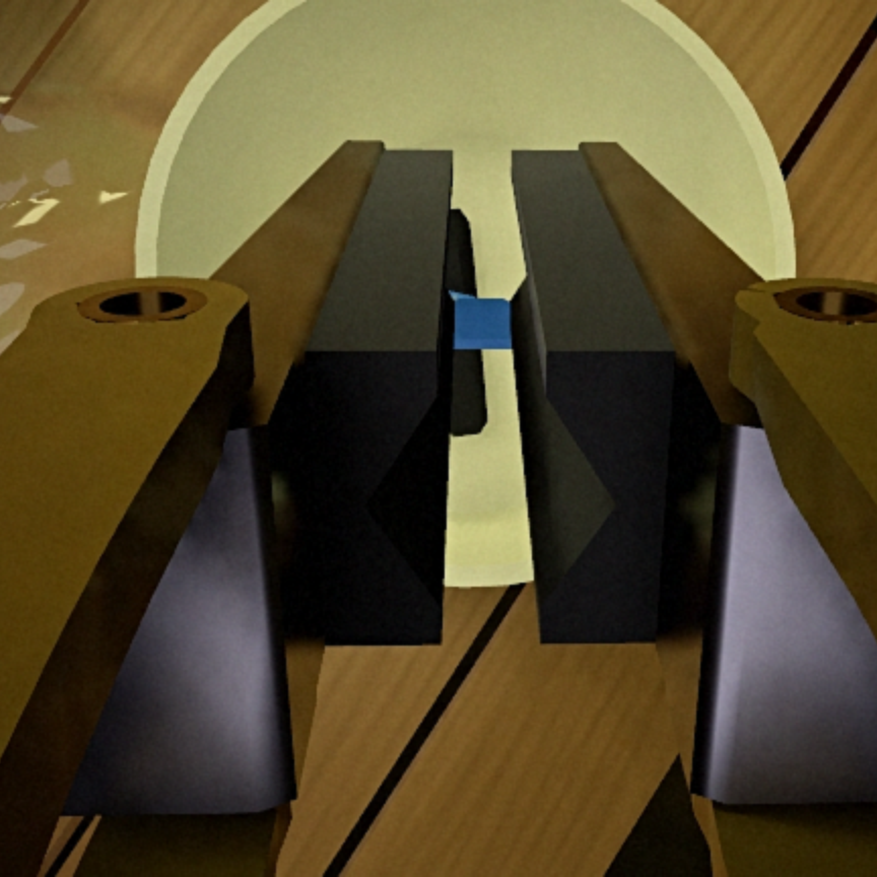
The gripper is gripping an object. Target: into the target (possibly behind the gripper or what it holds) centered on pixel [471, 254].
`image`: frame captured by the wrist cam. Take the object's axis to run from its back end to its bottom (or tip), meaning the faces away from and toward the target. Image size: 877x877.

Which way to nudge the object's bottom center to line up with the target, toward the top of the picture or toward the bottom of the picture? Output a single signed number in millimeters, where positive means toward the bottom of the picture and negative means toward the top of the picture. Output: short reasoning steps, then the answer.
Bottom at [481, 327], target at [471, 254]
Gap along the axis ≈ 31.0 mm
Pushed straight in, it lands at [476, 367]
Its miss has a component of 112.8 px toward the bottom of the picture
Scale that way ≈ 6.81 px/mm
Offset = 112.8 / 6.81 = 16.6 mm
Final answer: -16.6

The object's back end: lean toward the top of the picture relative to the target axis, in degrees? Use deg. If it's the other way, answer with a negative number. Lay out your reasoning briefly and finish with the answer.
Bottom at [481, 327]
10 mm back along its center line: [482, 301]
If it were straight, that would be at [484, 310]
The difference has a component of 9.6 px toward the top of the picture
At about 8.99 px/mm, that's 9.6 / 8.99 = 1.1 mm
Its back end leans asin(1.1 / 10) = 6° that way, so its bottom points toward the bottom of the picture
Final answer: 6
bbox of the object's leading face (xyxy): [447, 306, 516, 349]
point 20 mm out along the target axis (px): [473, 216]
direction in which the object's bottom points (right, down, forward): [-0.05, 0.20, 0.98]
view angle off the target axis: 14°
